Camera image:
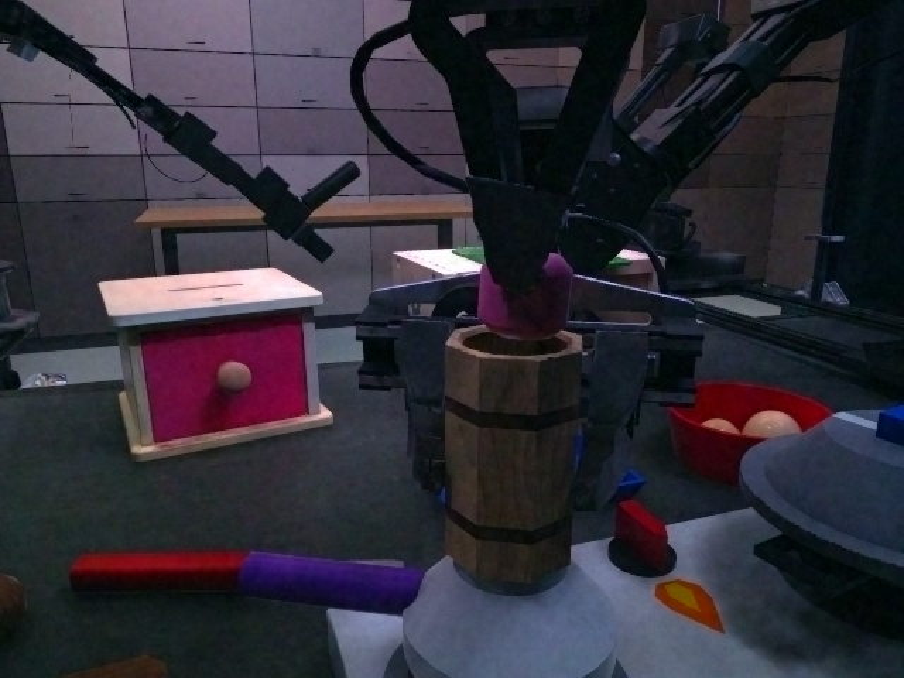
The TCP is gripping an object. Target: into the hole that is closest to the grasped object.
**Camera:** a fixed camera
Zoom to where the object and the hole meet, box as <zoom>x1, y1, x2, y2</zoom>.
<zoom>390, 200, 650, 460</zoom>
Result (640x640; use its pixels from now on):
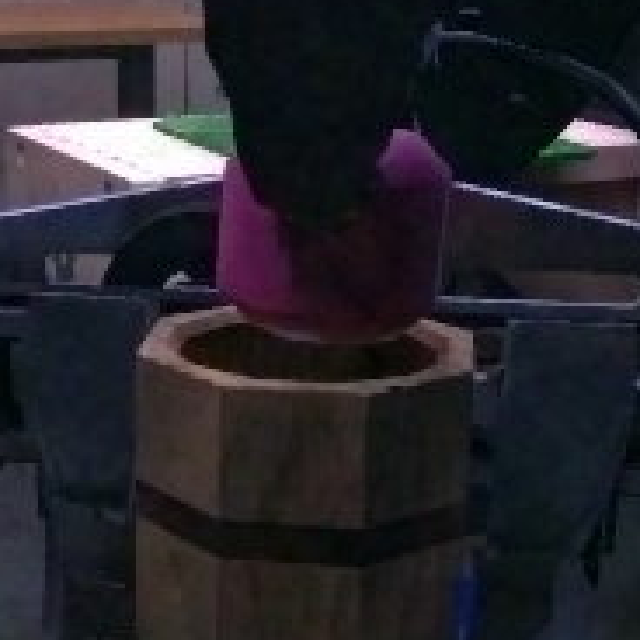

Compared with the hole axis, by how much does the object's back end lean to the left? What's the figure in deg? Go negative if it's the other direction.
-4

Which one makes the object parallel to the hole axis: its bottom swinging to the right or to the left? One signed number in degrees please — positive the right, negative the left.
4

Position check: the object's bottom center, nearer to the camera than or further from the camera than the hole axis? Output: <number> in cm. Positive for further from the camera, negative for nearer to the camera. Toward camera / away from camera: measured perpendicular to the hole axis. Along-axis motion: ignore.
-0.08

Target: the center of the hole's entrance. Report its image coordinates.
(310,343)

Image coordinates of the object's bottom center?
(324,324)

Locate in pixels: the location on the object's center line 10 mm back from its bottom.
(332,248)

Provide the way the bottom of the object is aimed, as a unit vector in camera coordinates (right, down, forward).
[-0.06, 0.96, 0.27]

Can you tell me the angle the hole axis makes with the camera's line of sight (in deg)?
75°

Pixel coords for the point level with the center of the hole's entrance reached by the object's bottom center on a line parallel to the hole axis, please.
(324,345)

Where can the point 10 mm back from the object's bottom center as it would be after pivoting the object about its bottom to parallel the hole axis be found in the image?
(326,248)

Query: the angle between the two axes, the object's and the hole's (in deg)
4°
